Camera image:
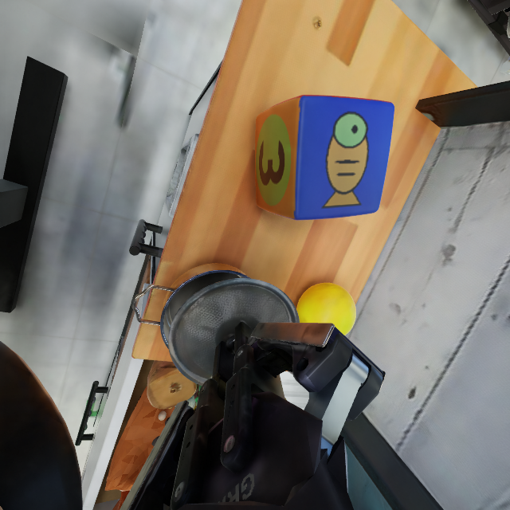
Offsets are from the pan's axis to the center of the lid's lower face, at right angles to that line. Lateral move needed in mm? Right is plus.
-9.3 mm

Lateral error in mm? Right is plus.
9.3 mm

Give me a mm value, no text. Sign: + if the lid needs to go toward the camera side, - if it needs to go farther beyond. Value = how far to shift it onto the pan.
-10.5

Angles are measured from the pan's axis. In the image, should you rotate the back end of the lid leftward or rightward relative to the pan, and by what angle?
Rightward, 8°

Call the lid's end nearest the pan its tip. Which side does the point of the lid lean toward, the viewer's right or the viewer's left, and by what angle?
The viewer's right, 8°

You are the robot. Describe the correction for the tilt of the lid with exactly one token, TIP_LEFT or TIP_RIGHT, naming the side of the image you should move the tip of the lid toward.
TIP_LEFT
